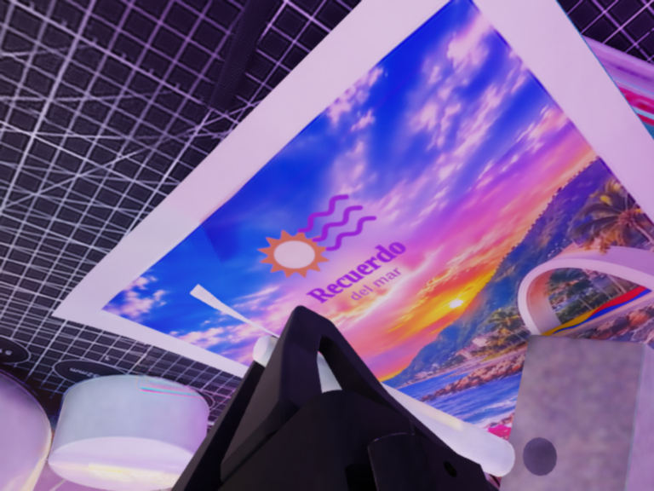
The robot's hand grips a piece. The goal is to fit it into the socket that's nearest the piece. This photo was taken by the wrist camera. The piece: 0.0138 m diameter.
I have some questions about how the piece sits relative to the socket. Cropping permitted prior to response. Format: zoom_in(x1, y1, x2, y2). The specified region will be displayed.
zoom_in(380, 281, 590, 491)
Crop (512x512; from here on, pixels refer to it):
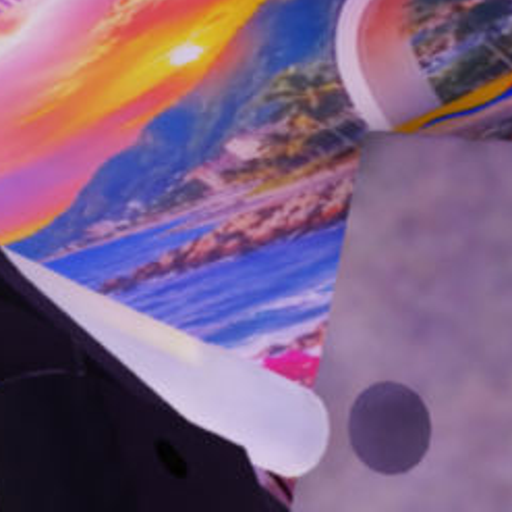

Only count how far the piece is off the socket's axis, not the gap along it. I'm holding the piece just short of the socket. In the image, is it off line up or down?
down

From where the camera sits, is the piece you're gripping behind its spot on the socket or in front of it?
Behind

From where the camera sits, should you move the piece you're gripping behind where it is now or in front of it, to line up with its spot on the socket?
In front

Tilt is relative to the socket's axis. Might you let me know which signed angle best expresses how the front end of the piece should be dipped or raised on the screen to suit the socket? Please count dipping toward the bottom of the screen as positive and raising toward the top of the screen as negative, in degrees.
-1.8°

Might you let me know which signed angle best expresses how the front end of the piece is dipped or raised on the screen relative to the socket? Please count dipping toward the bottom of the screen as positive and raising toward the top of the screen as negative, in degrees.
+1.8°

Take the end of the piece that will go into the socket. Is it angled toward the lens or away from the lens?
Toward the lens

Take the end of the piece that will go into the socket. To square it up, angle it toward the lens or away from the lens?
Away from the lens
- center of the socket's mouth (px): (388, 427)
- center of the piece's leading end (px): (296, 433)
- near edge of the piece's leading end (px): (331, 448)
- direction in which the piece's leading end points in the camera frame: [0.77, 0.46, 0.44]
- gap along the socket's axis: 0.0224 m
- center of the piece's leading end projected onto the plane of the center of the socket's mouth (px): (369, 461)
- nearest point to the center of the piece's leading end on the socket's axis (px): (317, 396)
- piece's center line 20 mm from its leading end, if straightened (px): (224, 404)
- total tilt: 7.4°
